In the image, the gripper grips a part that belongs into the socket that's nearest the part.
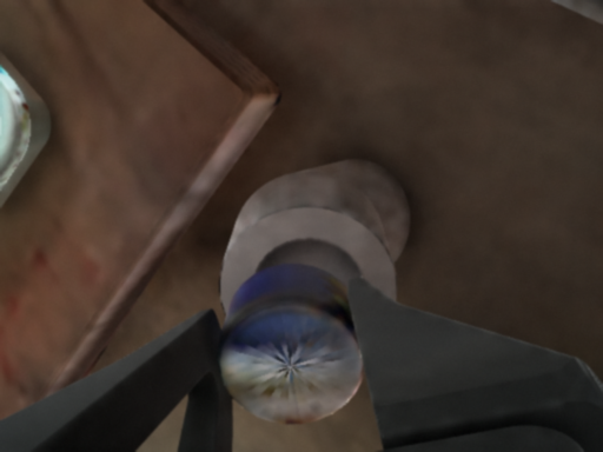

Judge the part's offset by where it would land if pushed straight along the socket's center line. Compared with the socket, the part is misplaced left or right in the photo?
Left
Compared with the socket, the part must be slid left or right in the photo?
Right
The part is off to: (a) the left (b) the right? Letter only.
a
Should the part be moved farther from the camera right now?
Yes
